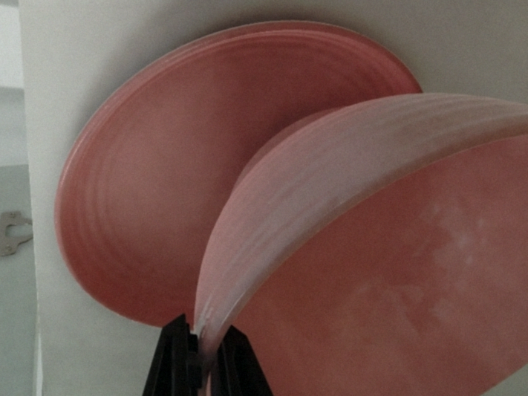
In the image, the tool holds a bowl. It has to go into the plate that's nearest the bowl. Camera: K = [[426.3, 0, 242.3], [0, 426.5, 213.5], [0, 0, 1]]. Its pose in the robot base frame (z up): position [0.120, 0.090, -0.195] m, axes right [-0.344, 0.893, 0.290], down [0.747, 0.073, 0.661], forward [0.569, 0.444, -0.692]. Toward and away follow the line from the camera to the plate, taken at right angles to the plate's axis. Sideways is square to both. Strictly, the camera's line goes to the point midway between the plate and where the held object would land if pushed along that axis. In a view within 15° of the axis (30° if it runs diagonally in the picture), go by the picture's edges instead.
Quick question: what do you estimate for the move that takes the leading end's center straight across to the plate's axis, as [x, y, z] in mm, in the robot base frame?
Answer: [18.0, -22.8, 0.0]

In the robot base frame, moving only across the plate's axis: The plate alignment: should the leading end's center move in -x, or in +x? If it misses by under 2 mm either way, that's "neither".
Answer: +x

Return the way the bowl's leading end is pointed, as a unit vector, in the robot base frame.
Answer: [0.08, 0.03, -1.00]

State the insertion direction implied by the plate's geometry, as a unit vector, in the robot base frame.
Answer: [0.00, 0.00, -1.00]

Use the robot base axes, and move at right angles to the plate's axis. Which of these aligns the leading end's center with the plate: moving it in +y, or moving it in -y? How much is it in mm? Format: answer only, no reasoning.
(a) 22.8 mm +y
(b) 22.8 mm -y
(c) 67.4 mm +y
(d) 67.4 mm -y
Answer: b

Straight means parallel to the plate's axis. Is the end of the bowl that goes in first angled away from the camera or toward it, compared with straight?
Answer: away

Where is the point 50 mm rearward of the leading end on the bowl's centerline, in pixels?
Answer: (385, 283)

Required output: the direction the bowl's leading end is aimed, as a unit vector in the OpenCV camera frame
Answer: [-0.29, -0.60, 0.75]

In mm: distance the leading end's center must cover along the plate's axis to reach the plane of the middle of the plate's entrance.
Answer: 6.8 mm

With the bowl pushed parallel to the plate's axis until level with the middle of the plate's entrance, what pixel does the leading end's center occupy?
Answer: (318, 193)
